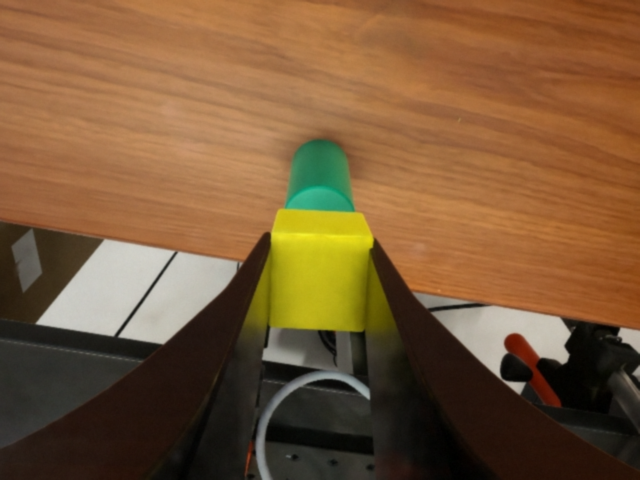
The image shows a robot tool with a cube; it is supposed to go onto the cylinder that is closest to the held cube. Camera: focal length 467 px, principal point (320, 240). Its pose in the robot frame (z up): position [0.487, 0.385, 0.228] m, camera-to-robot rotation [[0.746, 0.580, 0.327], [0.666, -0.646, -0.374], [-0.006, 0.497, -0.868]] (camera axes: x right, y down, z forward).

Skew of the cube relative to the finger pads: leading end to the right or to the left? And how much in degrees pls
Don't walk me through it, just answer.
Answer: 0°
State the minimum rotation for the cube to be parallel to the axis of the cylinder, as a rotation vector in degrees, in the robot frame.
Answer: [9, 8, 0]
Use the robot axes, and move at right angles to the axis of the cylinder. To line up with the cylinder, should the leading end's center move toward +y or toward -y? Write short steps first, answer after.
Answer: Move to the right ≈ 0.3 mm, along [0.76, 0.65, 0.00]
Move away from the viewer ≈ 2.4 mm, along [0.65, -0.76, 0.00]
y: 0.3 × 0.65 + 2.4 × -0.76 = -1.6 mm
Answer: -y
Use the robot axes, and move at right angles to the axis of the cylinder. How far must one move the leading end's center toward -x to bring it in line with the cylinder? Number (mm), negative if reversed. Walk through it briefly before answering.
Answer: Move to the right ≈ 0.3 mm, along [0.76, 0.65, 0.00]
Move away from the viewer ≈ 2.4 mm, along [0.65, -0.76, 0.00]
x: 0.3 × 0.76 + 2.4 × 0.65 = 1.8 mm
Answer: -1.8
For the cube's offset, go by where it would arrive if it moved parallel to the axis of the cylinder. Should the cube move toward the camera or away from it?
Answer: away
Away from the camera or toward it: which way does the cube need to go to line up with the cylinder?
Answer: away
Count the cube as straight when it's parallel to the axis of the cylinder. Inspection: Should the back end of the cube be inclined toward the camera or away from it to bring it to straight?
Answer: The back end should be inclined 12° away from the camera.
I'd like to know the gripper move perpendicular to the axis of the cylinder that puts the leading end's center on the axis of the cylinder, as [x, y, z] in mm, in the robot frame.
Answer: [1.8, -1.6, 0.0]
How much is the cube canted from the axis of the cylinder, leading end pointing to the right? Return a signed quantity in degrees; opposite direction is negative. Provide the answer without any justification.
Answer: 0
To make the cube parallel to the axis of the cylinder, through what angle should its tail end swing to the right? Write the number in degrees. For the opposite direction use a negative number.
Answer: 0
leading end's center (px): (318, 252)
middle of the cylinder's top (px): (319, 220)
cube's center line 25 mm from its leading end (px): (318, 280)
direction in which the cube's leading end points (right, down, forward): [0.00, -0.30, 0.95]
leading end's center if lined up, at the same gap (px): (318, 258)
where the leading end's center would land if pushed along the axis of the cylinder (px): (318, 214)
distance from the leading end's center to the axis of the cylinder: 2.4 mm
